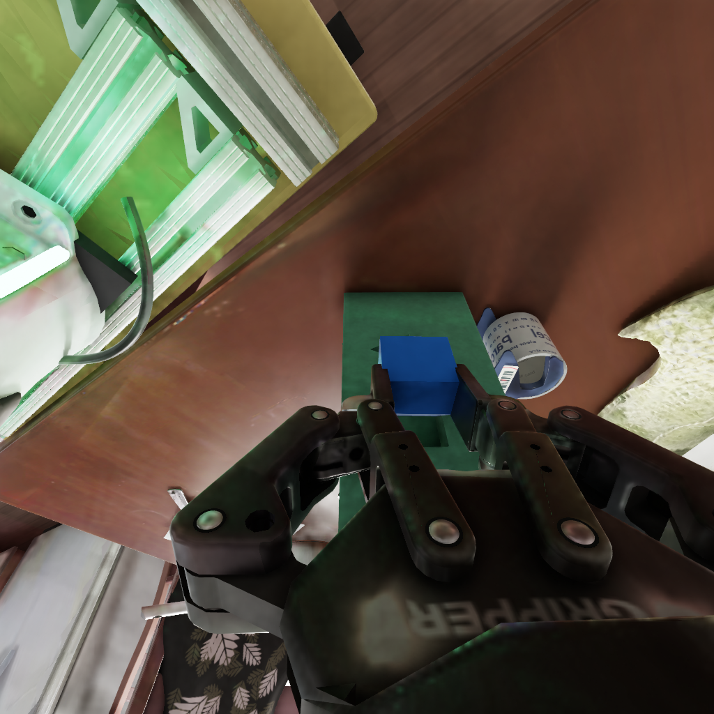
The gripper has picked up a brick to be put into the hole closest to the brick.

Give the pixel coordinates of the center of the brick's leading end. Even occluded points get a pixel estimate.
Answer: [412, 396]
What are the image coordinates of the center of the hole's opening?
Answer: [408, 418]
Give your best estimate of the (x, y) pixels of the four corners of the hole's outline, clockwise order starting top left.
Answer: [372, 393], [436, 393], [449, 446], [376, 447]
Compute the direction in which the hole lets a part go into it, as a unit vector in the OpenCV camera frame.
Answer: [0.00, 0.75, 0.66]
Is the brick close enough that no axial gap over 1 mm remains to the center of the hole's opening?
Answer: no
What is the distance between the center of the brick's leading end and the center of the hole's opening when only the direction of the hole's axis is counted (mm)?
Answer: 26.3
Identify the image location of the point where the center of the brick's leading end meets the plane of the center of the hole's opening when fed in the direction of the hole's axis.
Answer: [407, 430]
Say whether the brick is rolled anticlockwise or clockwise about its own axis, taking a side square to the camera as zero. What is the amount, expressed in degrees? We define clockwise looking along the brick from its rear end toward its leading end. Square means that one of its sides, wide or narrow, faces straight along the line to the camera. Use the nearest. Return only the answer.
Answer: 12° anticlockwise
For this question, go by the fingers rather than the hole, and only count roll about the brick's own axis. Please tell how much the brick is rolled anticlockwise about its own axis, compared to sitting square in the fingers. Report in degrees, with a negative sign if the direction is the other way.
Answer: -1
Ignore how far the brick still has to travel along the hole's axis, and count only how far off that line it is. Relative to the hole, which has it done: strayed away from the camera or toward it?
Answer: toward
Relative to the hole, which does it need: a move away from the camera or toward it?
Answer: away
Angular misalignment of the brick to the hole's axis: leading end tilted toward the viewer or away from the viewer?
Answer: toward
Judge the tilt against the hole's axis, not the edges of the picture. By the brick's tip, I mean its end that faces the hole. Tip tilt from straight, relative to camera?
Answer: 3° toward the camera.
